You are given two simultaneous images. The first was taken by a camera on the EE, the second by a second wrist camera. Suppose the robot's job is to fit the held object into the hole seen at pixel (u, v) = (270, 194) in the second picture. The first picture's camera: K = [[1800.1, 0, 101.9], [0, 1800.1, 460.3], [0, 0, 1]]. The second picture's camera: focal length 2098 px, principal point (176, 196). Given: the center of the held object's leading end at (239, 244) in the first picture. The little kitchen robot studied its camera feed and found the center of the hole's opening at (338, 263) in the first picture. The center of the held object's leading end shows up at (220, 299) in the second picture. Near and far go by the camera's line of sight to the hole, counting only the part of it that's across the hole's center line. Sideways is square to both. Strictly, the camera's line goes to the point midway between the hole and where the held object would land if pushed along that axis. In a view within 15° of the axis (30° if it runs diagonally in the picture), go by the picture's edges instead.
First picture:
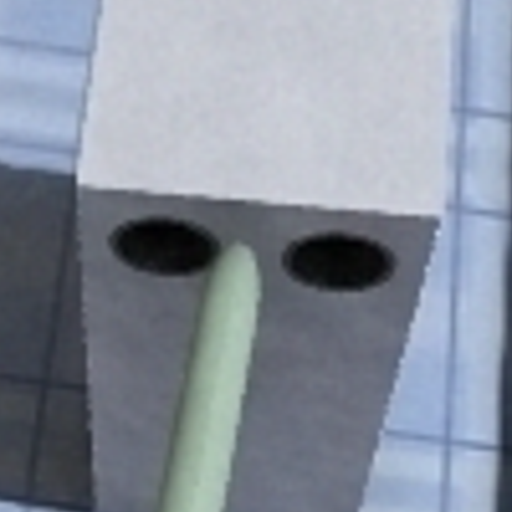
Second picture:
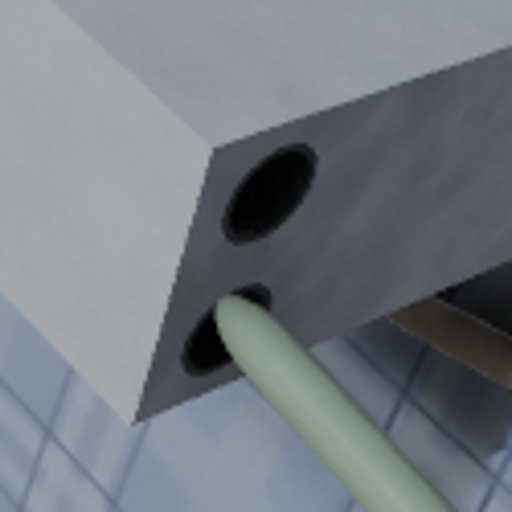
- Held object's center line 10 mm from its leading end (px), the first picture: (220, 343)
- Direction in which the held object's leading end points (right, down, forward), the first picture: [0.19, -0.89, 0.42]
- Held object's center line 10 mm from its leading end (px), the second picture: (294, 382)
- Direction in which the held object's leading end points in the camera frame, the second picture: [-0.59, -0.65, 0.48]
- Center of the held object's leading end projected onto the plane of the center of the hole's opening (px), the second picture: (209, 288)
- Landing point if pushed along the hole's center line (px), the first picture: (240, 229)

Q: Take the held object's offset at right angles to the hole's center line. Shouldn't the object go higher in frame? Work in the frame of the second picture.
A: Yes

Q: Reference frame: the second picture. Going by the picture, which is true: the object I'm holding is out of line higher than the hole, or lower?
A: lower

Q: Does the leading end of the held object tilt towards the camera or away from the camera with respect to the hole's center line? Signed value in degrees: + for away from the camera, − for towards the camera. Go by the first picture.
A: 1
